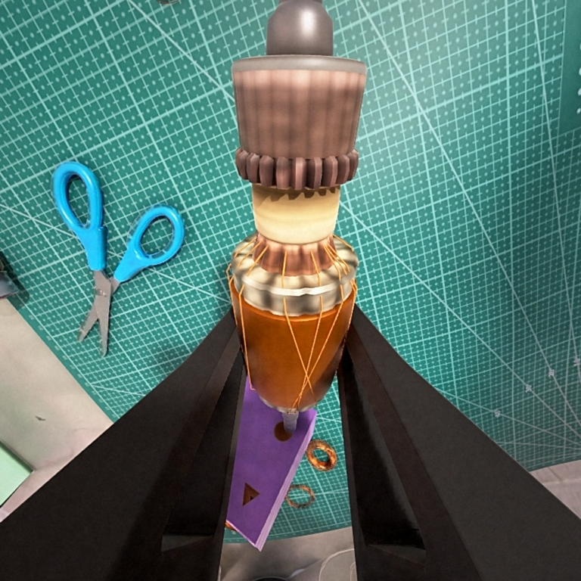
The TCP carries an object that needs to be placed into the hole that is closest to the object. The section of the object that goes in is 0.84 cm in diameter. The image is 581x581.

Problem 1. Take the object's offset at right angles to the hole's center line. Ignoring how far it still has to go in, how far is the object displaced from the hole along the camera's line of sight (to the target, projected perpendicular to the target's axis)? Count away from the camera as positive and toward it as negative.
+2 mm
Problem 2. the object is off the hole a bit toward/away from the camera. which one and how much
away, 2 mm
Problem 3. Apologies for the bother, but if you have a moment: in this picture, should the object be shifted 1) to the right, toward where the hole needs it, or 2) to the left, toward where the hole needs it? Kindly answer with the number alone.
2
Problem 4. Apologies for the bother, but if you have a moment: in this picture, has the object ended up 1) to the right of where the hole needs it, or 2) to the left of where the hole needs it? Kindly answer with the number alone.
1
